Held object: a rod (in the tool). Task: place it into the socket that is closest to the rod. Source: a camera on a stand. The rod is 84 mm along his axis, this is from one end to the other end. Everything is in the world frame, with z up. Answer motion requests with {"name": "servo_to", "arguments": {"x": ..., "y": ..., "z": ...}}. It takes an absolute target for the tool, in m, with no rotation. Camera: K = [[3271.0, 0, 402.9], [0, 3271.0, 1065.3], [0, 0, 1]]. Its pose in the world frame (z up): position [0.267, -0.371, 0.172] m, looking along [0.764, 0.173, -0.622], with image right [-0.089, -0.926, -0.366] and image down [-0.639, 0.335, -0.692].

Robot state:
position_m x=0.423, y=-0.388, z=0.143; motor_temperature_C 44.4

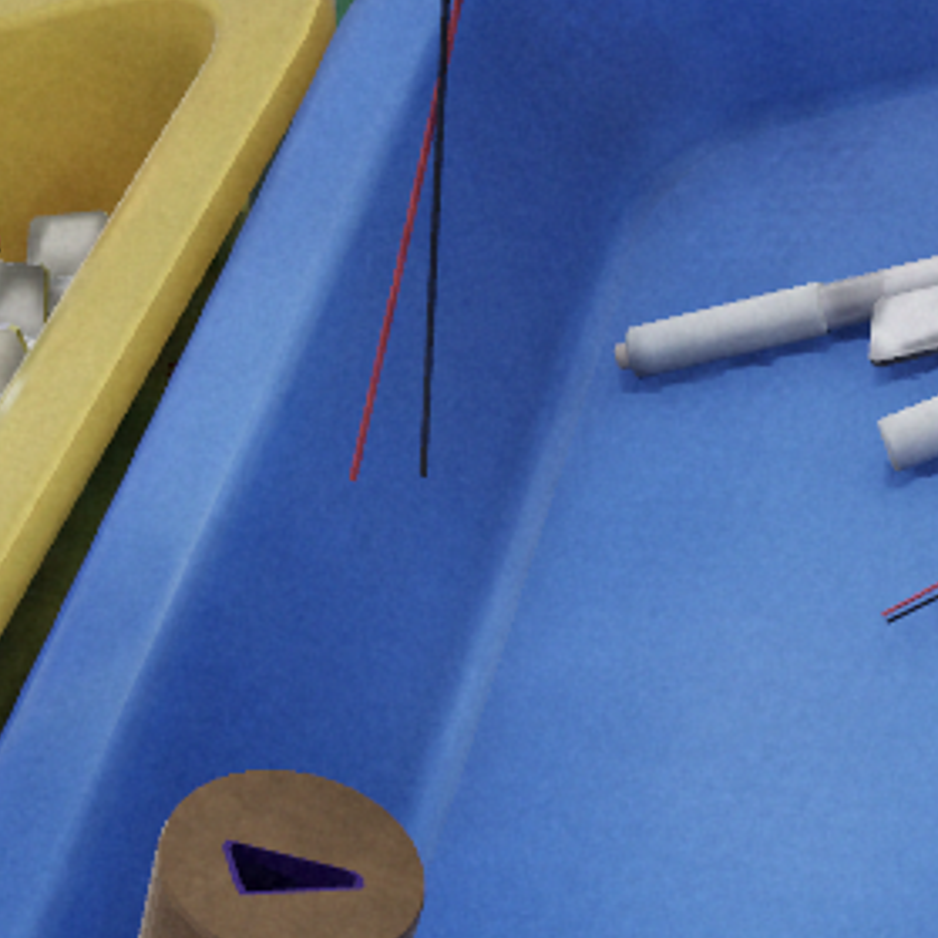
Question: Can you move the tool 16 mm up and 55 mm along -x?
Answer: {"name": "servo_to", "arguments": {"x": 0.368, "y": -0.388, "z": 0.159}}
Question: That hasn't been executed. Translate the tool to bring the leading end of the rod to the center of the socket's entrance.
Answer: {"name": "servo_to", "arguments": {"x": 0.425, "y": -0.373, "z": 0.121}}
